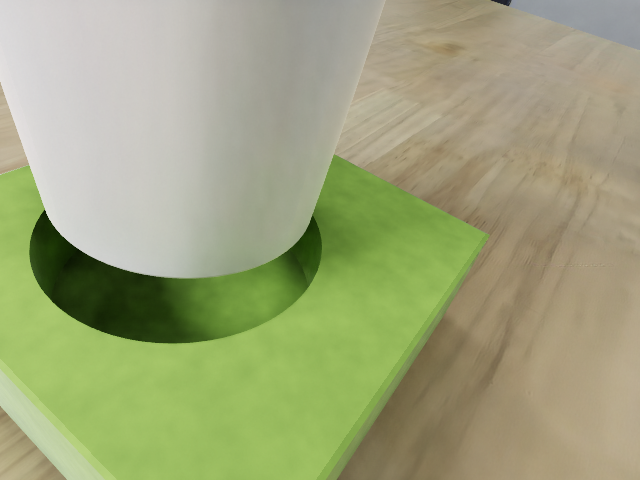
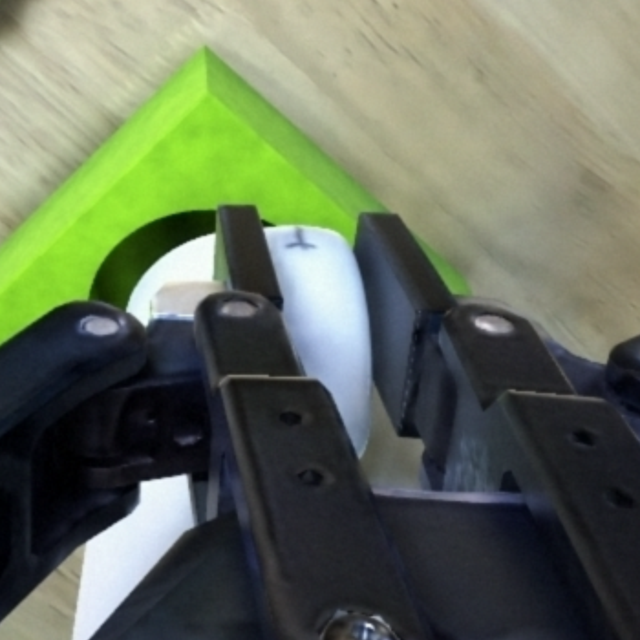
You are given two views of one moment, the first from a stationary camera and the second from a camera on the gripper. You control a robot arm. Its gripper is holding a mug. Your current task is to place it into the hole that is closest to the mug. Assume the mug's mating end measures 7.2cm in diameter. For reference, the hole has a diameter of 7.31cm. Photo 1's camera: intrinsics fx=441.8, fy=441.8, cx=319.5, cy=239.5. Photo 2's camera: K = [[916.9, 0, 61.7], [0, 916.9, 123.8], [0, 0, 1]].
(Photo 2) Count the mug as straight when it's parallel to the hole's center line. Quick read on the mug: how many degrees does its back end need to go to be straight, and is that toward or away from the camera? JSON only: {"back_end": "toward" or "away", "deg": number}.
{"back_end": "toward", "deg": 2}

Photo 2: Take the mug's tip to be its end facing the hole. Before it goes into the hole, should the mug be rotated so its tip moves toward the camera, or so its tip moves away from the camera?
It should be rotated so its tip moves away from the camera.

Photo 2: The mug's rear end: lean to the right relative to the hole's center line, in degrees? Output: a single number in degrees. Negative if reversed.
1

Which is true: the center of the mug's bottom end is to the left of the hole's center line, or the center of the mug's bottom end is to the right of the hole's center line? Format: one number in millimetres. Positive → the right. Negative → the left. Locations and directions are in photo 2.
9.3
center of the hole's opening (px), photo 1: (188, 229)
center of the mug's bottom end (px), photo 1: (189, 192)
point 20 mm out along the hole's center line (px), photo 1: (186, 166)
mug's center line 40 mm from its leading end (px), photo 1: (193, 43)
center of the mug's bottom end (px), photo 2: (242, 328)
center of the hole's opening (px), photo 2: (209, 317)
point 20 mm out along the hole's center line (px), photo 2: (210, 359)
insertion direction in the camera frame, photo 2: [0.12, -0.39, 0.91]
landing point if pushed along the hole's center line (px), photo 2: (241, 318)
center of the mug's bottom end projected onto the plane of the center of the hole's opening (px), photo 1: (189, 207)

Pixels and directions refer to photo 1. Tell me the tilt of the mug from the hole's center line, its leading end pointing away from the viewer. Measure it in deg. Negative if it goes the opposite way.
-1
